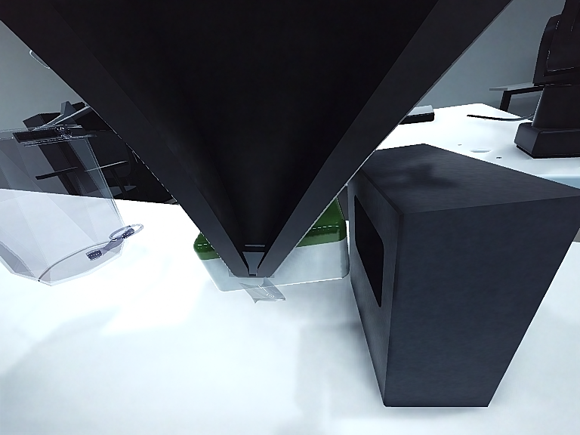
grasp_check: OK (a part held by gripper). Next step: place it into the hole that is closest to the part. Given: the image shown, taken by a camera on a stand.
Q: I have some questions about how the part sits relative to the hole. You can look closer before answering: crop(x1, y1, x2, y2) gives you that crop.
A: crop(170, 100, 480, 410)
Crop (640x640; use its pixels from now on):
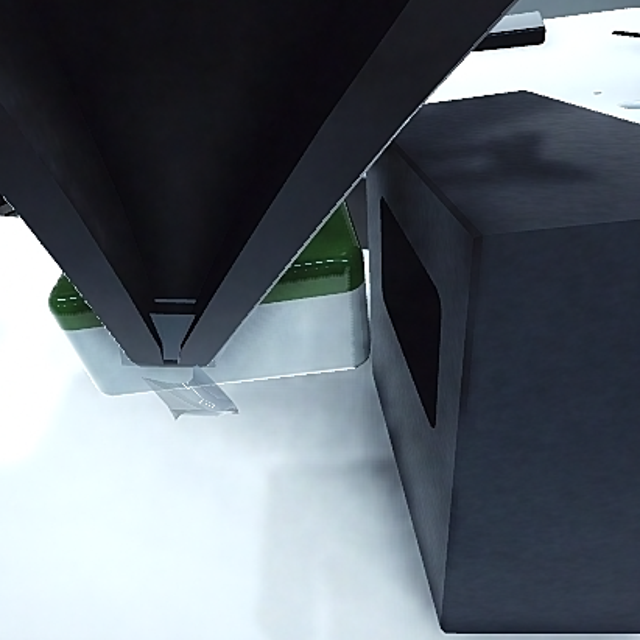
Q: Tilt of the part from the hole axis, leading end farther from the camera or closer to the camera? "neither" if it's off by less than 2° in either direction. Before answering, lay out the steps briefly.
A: If it were straight, the part would be seen about 84° from end-on
It's seen about 85° from end-on
Its tail end leans 85 - 84 = 1° farther from the camera, so its leading end points closer to the camera
=> neither
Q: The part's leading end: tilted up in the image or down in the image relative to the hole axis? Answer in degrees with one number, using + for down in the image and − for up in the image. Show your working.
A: Leading end at [350, 249]
10 mm back along its center line: [290, 258]
If it were straight, that would be at [290, 255]
The difference has a component of 2.9 px down in the image
At about 5.97 px/mm, that's 2.9 / 5.97 = 0.5 mm
Its tail end leans asin(0.5 / 10) = 3° that way, so its leading end points up in the image
=> -3
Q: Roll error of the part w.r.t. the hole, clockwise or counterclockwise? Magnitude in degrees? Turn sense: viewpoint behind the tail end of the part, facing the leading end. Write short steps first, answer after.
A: Across its leading end, its midline runs from [345, 192] to [355, 297]
Matched to the hole, that would run from [344, 189] to [356, 302]
So it's rolled about 8° clockwise
=> Clockwise, 8°
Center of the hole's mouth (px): [403, 297]
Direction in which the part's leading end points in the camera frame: [0.98, -0.16, -0.13]
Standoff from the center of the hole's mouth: 7.1 mm
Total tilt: 3°
